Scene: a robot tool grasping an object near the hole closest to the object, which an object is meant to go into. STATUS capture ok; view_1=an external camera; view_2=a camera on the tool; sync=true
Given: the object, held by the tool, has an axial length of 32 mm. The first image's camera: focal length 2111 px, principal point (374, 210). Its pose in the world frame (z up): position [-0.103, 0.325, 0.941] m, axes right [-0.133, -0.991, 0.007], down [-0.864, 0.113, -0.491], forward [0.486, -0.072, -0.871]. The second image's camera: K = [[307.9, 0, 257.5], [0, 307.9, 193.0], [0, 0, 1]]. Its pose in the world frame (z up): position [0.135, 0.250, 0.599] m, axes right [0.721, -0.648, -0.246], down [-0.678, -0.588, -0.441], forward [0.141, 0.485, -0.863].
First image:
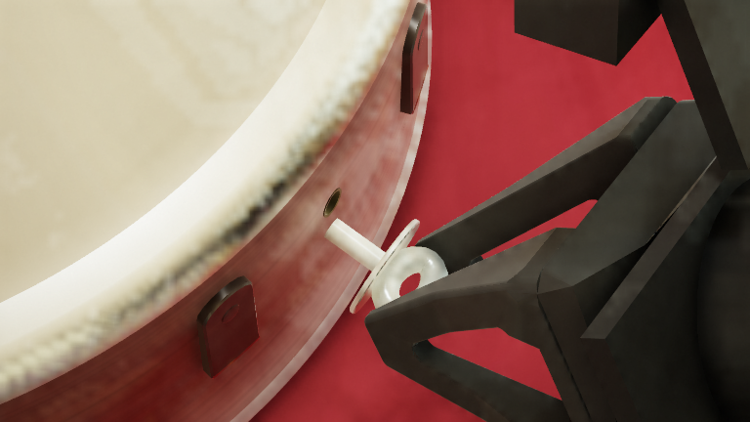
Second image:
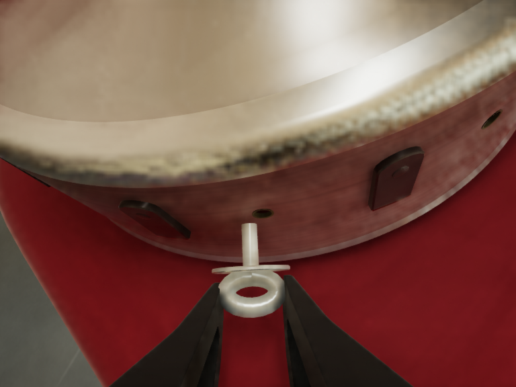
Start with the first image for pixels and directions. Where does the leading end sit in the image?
(330, 227)
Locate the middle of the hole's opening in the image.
(333, 203)
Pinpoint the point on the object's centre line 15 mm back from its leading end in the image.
(381, 264)
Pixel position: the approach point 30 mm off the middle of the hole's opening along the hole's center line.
(441, 260)
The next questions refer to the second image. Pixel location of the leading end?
(249, 224)
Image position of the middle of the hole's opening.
(263, 214)
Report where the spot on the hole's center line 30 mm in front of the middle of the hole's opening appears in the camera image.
(269, 301)
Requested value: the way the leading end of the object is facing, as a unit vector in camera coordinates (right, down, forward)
[-0.05, -0.96, 0.27]
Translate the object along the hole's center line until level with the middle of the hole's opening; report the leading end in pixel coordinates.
(248, 217)
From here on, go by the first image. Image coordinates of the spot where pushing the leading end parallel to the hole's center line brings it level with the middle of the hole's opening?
(321, 222)
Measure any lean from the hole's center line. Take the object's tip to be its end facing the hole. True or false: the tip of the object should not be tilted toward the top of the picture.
True
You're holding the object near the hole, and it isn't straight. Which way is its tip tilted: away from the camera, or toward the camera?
toward
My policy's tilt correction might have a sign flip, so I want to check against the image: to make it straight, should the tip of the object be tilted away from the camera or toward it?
The tip should be tilted away from the camera.
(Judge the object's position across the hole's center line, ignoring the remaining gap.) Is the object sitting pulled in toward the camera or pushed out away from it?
Pulled in toward the camera, 1.6 mm.
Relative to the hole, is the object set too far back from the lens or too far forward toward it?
Too far forward toward the lens, 1.6 mm.
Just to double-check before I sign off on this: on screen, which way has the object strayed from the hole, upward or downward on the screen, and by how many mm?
Downward, 5.5 mm
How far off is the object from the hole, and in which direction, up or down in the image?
5.5 mm down
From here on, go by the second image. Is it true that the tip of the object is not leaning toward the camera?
No
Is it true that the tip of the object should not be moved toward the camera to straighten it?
Yes
